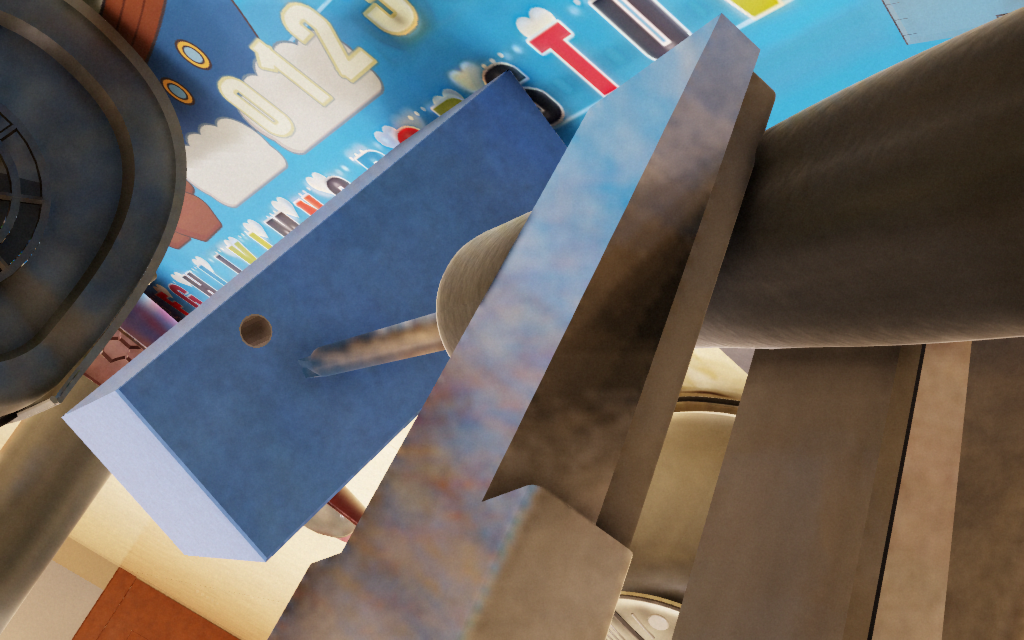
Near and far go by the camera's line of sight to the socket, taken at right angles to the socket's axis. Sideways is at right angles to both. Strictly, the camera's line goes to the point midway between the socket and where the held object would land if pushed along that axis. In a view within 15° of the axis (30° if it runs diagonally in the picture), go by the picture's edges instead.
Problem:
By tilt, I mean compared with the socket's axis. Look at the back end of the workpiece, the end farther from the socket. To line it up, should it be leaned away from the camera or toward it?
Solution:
Away

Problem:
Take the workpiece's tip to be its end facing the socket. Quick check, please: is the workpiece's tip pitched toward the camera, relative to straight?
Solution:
No

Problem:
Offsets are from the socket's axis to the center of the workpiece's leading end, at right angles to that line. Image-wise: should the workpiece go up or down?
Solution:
Up
